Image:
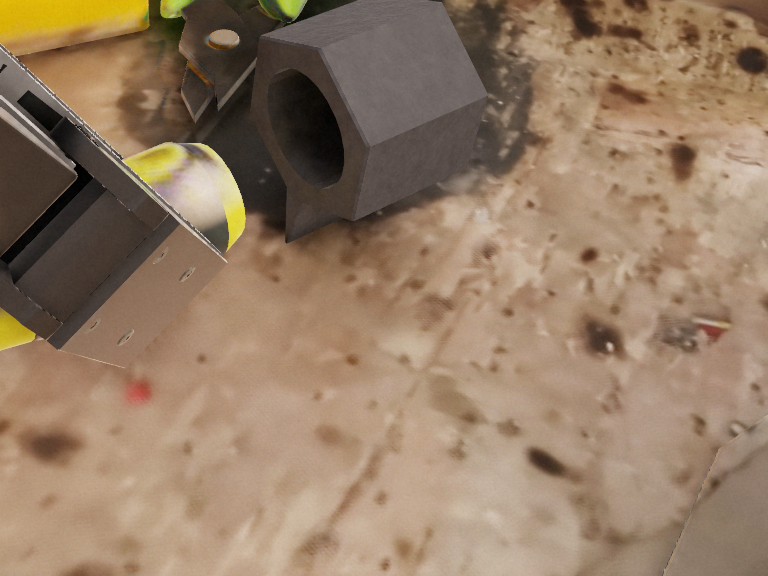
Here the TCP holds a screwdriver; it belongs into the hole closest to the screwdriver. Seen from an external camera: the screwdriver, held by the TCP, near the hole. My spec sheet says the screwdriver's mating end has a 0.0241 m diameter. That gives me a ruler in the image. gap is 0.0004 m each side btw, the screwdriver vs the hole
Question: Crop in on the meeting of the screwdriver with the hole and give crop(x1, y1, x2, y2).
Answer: crop(160, 0, 410, 250)
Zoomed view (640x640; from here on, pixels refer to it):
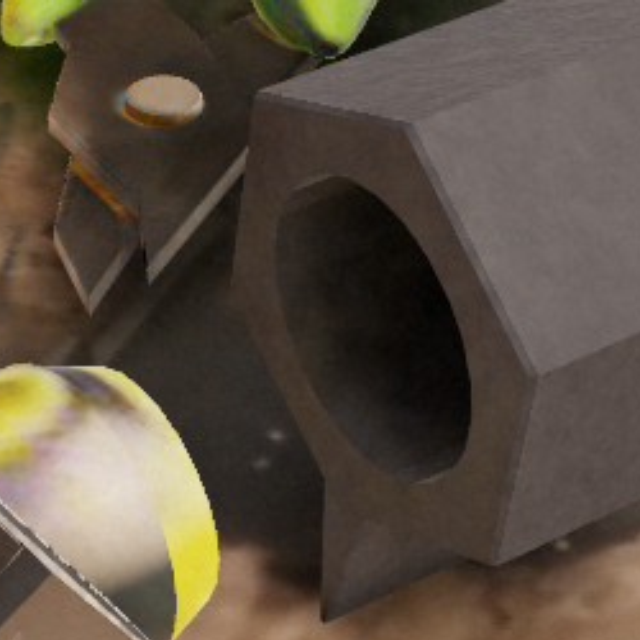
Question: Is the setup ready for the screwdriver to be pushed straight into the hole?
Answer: No. Move the screwdriver 4.2 mm toward the top of the picture and 0.7 mm to the near side. Then guide it straight in.
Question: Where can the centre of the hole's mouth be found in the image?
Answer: (370, 331)
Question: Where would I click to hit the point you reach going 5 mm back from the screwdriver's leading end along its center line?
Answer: (103, 506)
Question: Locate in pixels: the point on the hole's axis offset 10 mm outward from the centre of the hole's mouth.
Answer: (263, 375)
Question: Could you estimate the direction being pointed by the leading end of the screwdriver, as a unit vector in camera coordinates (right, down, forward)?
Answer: [0.77, -0.41, 0.49]
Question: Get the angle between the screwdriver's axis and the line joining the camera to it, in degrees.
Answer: 65°
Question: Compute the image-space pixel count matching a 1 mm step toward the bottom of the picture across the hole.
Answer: 13.2
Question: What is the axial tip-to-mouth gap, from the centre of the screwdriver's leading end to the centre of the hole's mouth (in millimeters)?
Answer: 21.0 mm
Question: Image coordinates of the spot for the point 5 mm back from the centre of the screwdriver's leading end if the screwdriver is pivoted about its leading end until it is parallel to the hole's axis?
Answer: (103, 504)
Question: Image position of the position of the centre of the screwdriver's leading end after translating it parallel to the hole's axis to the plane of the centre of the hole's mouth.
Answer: (388, 383)
